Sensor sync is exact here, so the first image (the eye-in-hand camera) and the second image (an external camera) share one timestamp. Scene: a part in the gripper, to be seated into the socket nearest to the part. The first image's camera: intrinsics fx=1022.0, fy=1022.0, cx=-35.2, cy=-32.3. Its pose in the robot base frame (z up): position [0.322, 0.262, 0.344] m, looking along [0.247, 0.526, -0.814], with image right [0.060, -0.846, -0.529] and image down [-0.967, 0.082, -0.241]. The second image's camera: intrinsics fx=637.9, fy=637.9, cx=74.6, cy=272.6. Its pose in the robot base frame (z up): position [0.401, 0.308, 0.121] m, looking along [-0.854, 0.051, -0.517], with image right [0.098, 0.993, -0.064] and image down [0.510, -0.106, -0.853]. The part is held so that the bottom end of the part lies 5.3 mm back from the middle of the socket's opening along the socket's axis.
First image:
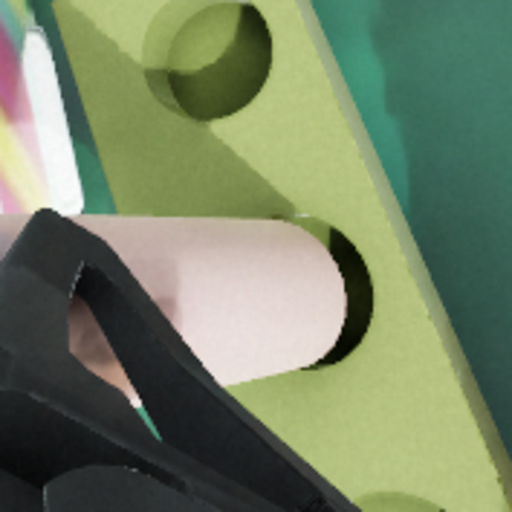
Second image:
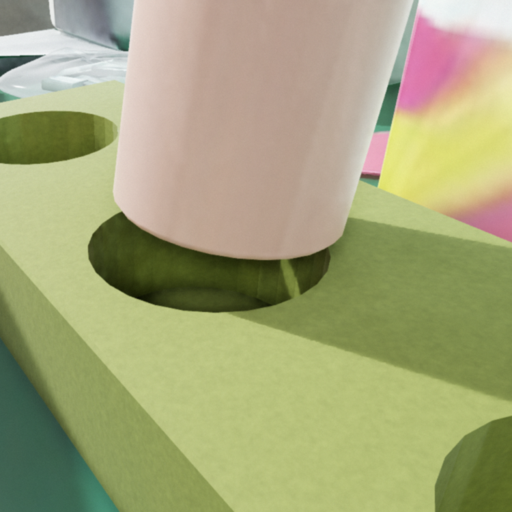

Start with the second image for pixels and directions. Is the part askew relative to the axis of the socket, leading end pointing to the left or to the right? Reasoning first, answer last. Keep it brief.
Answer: Leading end at (224, 211)
20 mm back along its center line: (250, 83)
If it were straight, that would be at (231, 84)
The difference has a component of 18.2 px to the right
At about 7.18 px/mm, that's 18.2 / 7.18 = 2.5 mm
Its tail end leans asin(2.5 / 20) = 7° that way, so its leading end points to the left
Answer: left

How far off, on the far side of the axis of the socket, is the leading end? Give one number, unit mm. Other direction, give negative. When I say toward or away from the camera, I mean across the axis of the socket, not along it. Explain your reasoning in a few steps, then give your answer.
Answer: The second image: leading end at (224, 211), socket at (204, 245)
The first image: leading end at (276, 293), socket at (294, 290)
Let g be the gap along the axis, d the offset away from the second image's camera, and s the offset to the right in the second image
s ≈ 2.7 mm
In the second image it looks 5.5 mm out along the axis: 0.88 g + 0.48 d - 0.01 s = 5.5
In the first image it looks 0.4 mm across the axis (down is positive): 0.9 d - 0.43 s = 0.4
Solving: g = 5.3 mm, d = 1.7 mm
Answer: 1.7

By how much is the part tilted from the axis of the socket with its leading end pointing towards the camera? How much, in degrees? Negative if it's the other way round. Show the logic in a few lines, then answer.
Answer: If it were straight, the part would be seen about 64° from end-on
It's seen about 69° from end-on
Its tail end leans 69 - 64 = 5° further from the camera, so its leading end points nearer to the camera
Answer: 5

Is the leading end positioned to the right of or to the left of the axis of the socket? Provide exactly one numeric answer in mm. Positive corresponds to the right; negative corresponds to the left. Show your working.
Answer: Leading end at (224, 211), socket at (204, 245)
Gap along the axis ≈ 5.3 mm
Pushed straight in, it lands at (222, 240)
Its miss has a component of 17.0 px to the right
Scale that way ≈ 6.29 px/mm
Offset = 17.0 / 6.29 = 2.7 mm
Answer: 2.7
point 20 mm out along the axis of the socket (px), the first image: (272, 291)
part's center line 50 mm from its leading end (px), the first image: (177, 303)
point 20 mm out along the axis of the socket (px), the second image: (210, 124)
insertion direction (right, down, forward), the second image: [0.06, 0.85, 0.52]
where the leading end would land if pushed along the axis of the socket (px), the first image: (282, 292)

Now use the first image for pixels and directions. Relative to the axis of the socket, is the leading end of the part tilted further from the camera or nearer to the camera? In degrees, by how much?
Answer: nearer, 9°
